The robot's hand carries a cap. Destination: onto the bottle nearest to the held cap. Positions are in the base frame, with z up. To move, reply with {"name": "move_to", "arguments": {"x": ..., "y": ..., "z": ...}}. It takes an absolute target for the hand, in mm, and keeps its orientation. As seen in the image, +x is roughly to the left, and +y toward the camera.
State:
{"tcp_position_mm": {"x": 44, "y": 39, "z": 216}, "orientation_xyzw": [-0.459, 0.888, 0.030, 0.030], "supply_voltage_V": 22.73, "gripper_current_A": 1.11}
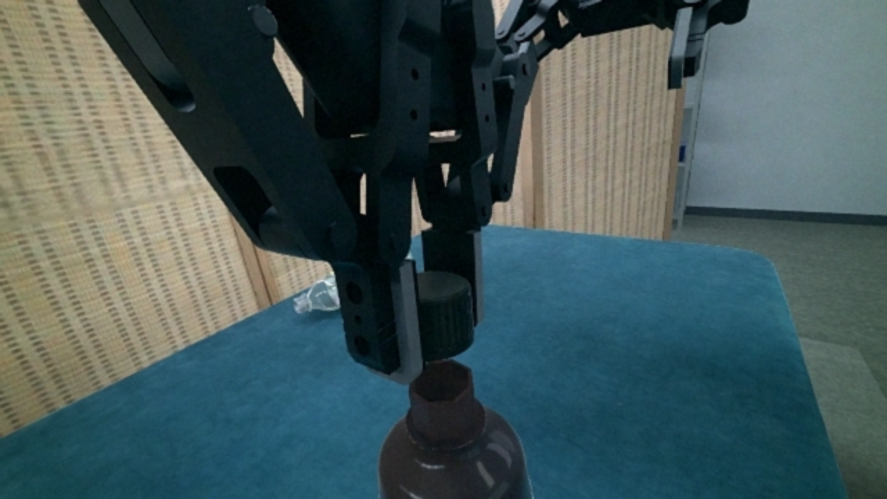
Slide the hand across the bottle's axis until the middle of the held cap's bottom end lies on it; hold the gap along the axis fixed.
{"name": "move_to", "arguments": {"x": 42, "y": 37, "z": 216}}
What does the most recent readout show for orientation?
[-0.459, 0.888, 0.030, 0.030]
